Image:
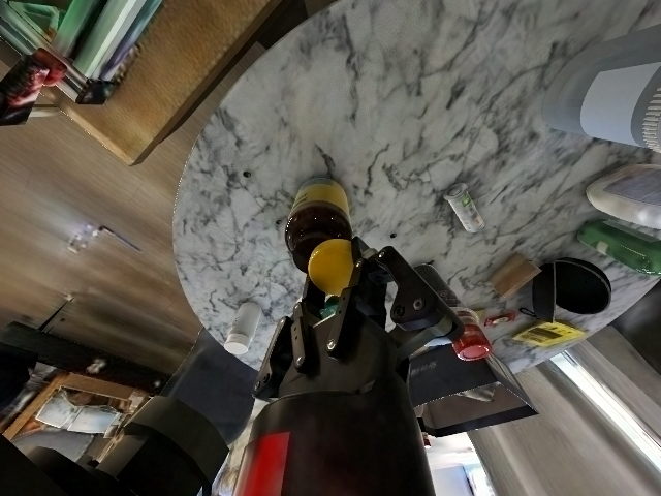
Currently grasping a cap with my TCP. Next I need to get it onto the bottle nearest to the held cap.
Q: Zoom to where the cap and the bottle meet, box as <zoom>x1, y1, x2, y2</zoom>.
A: <zoom>280, 160, 440, 320</zoom>
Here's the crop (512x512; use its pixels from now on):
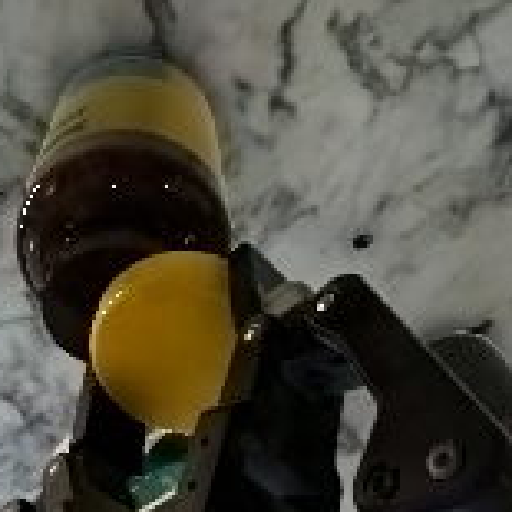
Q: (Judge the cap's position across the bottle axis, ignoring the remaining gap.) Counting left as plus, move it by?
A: 21.8 mm
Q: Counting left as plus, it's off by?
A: -21.8 mm
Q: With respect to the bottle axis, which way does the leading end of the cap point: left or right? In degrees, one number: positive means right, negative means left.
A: 7
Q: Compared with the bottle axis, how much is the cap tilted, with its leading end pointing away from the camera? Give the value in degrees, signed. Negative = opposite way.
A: 5
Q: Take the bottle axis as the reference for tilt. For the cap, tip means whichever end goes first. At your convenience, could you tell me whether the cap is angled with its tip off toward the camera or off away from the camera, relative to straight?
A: Away
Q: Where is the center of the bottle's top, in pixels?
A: [118, 312]
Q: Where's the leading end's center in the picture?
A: [188, 334]
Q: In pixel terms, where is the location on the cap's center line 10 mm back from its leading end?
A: [185, 353]
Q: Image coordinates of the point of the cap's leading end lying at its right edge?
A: [282, 342]
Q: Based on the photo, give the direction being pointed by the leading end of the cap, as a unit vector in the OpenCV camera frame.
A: [0.12, -0.48, 0.87]
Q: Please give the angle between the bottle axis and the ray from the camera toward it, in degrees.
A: 37
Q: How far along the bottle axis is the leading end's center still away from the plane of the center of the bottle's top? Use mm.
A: 12.0 mm
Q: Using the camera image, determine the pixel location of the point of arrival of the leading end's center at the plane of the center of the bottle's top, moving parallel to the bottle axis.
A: [187, 310]
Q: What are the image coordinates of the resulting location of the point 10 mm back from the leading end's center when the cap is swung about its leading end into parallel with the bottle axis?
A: [189, 356]
